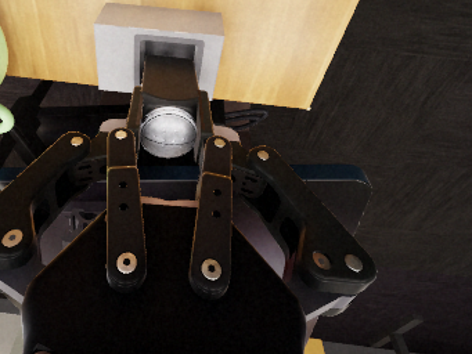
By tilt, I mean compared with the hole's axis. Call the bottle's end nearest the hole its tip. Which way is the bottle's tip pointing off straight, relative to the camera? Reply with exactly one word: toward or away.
away
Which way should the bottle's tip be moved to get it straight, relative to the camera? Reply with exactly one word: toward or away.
toward
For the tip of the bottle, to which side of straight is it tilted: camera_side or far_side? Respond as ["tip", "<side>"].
["tip", "far_side"]
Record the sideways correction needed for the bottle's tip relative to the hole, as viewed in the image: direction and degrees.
Right, 4.4°
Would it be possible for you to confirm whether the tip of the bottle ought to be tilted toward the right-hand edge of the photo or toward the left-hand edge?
It ought to be tilted toward the right-hand edge.
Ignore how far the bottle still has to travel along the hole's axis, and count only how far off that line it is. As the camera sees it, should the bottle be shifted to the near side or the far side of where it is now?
the near side
